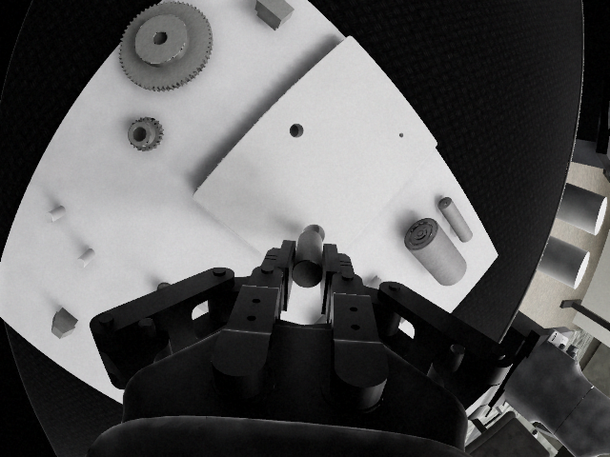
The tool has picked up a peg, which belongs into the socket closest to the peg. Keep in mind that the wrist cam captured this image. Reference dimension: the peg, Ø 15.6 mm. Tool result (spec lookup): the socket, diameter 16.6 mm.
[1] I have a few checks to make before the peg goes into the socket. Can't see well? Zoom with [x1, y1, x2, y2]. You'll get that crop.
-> [260, 180, 380, 300]
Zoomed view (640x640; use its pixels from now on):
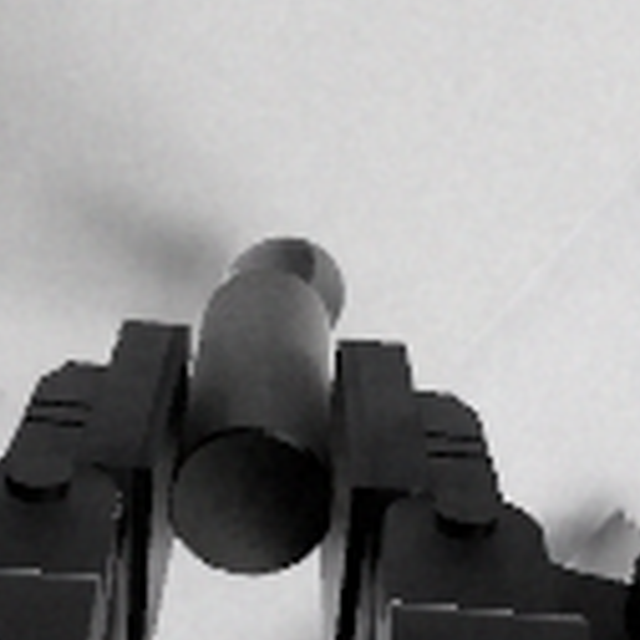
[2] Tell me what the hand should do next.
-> Tilt the peg's tail end 16° right, pivoting on its leading end. Move the peg 5 mm right. Then push it straight in.
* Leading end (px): (266, 328)
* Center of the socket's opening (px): (282, 299)
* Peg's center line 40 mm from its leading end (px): (253, 464)
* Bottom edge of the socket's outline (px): (281, 360)
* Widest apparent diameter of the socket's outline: 130 px
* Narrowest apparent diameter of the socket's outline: 117 px
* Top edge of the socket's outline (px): (282, 236)
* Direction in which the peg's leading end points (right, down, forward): [0.05, -0.29, 0.96]
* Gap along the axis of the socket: 11 mm
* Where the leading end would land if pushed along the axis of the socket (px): (244, 299)
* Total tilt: 17°
